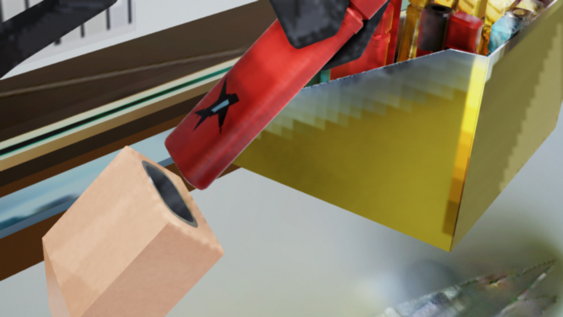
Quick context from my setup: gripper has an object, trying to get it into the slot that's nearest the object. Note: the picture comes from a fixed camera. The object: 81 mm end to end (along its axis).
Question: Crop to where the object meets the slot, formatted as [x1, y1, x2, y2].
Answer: [40, 0, 350, 310]
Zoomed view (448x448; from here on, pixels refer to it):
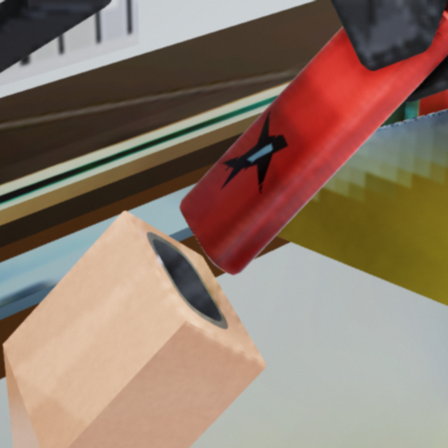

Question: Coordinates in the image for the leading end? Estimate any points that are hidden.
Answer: (204, 241)

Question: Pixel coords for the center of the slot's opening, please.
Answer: (186, 279)

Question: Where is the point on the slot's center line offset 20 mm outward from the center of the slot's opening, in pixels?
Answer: (249, 212)

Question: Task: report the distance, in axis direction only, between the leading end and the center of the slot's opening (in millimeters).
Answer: 10.5

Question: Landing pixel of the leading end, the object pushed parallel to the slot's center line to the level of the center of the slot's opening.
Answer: (171, 277)

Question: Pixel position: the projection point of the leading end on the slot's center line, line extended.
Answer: (219, 244)

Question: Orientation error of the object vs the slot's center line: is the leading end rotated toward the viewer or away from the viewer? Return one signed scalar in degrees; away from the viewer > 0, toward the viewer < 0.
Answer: 0.0

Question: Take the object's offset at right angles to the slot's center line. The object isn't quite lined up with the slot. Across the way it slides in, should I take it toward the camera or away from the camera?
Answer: away

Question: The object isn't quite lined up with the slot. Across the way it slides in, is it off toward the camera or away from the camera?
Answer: toward
